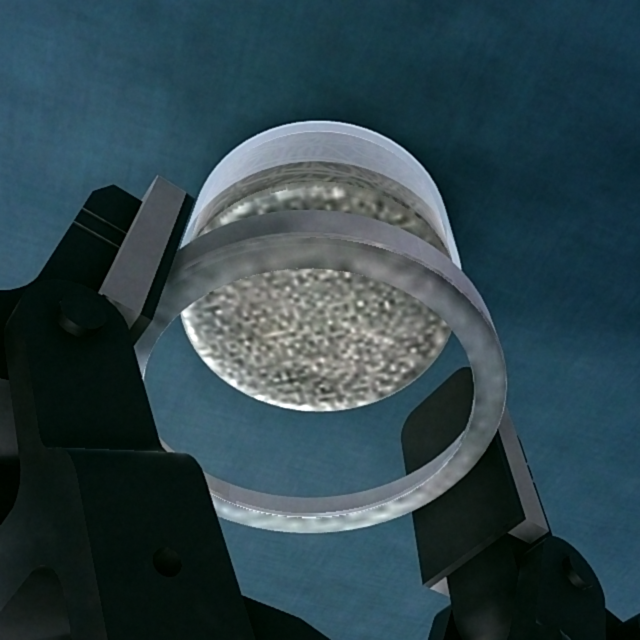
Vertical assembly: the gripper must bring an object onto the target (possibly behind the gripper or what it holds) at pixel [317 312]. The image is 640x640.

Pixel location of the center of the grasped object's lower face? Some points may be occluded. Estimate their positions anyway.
(309, 378)
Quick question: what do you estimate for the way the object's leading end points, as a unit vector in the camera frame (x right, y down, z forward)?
[-0.01, -0.58, 0.81]
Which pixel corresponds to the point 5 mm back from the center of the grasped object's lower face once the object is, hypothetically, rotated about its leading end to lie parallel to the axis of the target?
(308, 398)
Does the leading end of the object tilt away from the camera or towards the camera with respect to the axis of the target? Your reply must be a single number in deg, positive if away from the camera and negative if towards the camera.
0
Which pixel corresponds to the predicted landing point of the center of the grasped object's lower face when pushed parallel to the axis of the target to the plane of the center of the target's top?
(312, 296)
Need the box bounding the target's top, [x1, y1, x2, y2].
[178, 184, 456, 414]
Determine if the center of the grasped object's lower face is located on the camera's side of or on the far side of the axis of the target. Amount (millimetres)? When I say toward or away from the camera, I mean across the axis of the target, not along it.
camera's side, 4 mm
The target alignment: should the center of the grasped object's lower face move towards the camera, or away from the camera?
away
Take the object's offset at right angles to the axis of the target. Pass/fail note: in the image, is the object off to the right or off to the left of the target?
Off to the left
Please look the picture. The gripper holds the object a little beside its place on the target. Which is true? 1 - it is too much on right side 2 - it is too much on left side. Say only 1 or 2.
2
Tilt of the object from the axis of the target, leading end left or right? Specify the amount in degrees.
left, 1°
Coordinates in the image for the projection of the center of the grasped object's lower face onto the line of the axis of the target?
(314, 395)
